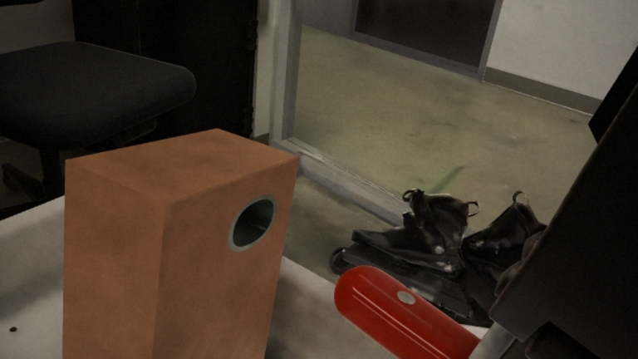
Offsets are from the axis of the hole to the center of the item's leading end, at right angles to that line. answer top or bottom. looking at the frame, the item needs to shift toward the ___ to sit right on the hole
top

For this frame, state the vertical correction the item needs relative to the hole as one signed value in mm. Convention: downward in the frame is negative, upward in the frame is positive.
+4.2 mm

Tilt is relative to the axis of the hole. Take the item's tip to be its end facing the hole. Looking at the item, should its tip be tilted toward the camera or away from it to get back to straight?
toward

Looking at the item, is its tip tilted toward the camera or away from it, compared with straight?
away

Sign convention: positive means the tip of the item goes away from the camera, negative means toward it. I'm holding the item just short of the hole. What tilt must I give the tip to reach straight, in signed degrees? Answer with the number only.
-3

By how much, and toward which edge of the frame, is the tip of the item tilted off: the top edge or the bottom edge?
11° toward the top edge

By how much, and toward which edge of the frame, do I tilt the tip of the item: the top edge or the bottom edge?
11° toward the bottom edge

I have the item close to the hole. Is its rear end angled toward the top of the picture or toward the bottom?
Bottom
